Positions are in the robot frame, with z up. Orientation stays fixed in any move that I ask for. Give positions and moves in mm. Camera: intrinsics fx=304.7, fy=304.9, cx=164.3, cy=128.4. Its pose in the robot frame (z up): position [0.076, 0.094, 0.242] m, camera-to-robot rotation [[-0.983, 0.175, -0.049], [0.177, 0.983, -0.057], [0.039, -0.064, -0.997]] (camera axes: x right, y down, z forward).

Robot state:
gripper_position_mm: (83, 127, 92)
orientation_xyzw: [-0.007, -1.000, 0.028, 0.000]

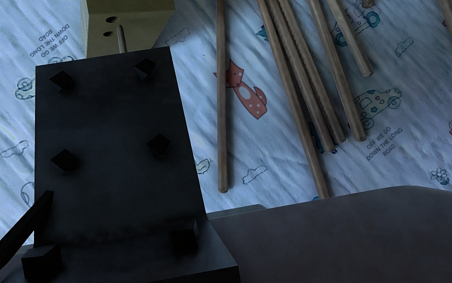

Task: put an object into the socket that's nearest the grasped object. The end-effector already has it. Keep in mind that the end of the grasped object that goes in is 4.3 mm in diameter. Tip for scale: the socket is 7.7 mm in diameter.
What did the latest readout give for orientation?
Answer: [-0.007, -1.000, 0.028, 0.000]
